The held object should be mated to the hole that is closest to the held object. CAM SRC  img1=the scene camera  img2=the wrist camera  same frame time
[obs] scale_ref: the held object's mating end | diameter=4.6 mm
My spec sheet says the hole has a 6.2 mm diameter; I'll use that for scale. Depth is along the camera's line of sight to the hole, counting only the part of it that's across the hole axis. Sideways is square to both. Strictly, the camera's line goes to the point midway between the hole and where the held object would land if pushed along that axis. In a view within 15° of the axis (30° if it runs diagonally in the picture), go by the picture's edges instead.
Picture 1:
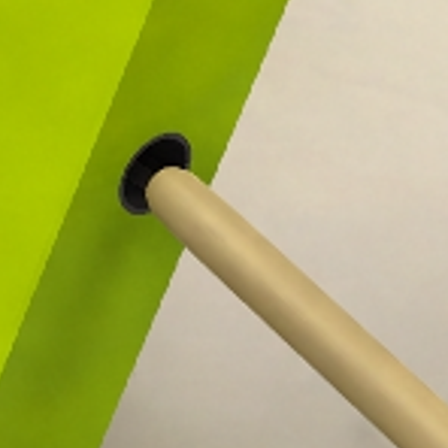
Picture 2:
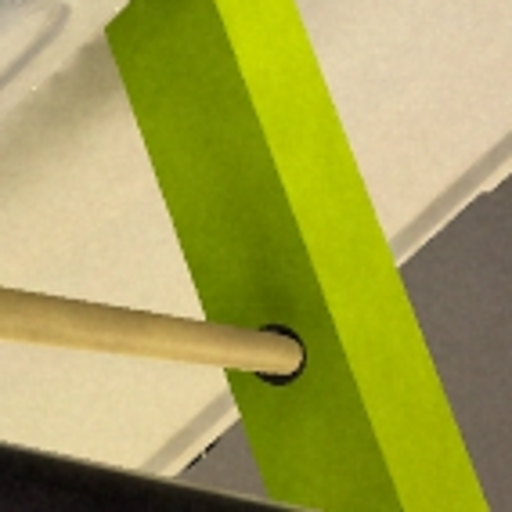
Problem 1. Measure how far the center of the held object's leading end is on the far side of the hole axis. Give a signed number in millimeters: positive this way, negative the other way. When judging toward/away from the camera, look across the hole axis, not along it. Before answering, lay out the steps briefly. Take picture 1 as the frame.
Picture 1: leading end at (162, 184), hole at (155, 173)
Picture 2: leading end at (288, 355), hole at (276, 354)
Let g be the gap along the axis, d the offset away from picture 1's camera, and s the offset downward in picture 1
s ≈ 0.3 mm
In picture 1 it looks 0.9 mm out along the axis: 0.81 g + 0.59 d = 0.9
In picture 2 it looks -1.3 mm out along the axis: 0.33 g + 0.92 d - 0.22 s = -1.3
Solving: g = 2.8 mm, d = -2.4 mm
Answer: -2.4
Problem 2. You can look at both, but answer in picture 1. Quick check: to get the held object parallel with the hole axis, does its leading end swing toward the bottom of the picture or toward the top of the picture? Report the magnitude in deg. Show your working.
Leading end at (162, 184)
20 mm back along its center line: (331, 342)
If it were straight, that would be at (345, 318)
The difference has a component of 26.7 px toward the bottom of the picture
At about 13.88 px/mm, that's 26.7 / 13.88 = 1.9 mm
Its rear end leans asin(1.9 / 20) = 5° that way, so its leading end points toward the top of the picture
Answer: down, 5 degrees
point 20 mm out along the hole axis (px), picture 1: (334, 305)
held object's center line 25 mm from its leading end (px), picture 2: (205, 343)
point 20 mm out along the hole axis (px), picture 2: (216, 363)
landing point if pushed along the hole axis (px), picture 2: (296, 354)
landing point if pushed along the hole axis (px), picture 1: (138, 166)
